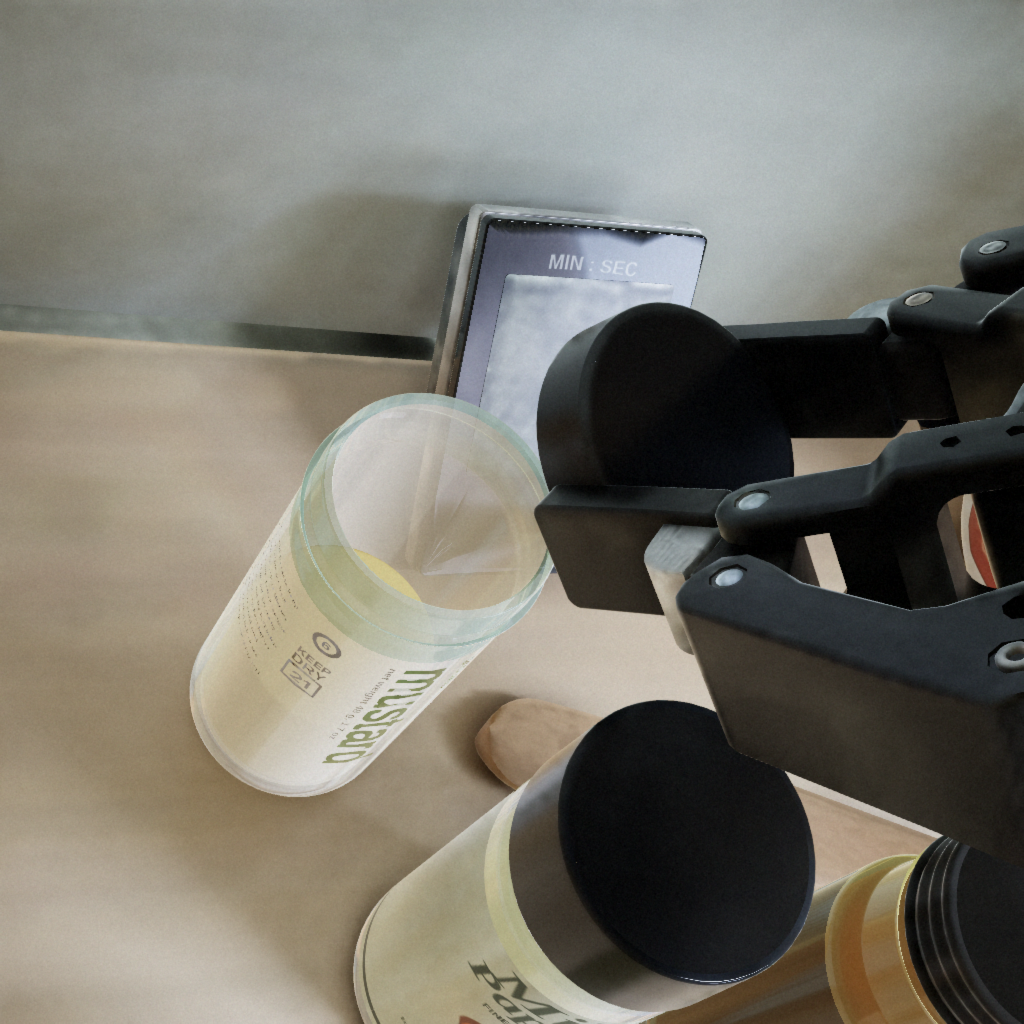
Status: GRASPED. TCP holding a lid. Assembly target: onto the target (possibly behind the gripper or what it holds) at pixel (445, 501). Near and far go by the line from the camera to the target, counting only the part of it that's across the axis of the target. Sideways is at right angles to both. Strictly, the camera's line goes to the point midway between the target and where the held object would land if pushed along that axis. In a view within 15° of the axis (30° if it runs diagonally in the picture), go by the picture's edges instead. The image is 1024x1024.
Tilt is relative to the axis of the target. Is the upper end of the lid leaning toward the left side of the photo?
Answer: No
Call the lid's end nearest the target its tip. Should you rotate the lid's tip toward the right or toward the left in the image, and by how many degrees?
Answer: Toward the right, 16°
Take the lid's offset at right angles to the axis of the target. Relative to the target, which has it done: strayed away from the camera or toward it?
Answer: away
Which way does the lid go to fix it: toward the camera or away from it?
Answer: Toward the camera, 27.5 mm.
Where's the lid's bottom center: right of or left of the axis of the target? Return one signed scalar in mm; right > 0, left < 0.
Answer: 21.9
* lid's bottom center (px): (648, 455)
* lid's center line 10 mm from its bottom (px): (684, 439)
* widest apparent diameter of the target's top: 257 px
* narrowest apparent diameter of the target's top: 207 px
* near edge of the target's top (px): (370, 583)
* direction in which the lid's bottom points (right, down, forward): [-0.58, 0.25, 0.78]
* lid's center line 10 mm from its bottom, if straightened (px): (674, 428)
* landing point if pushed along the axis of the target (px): (614, 490)
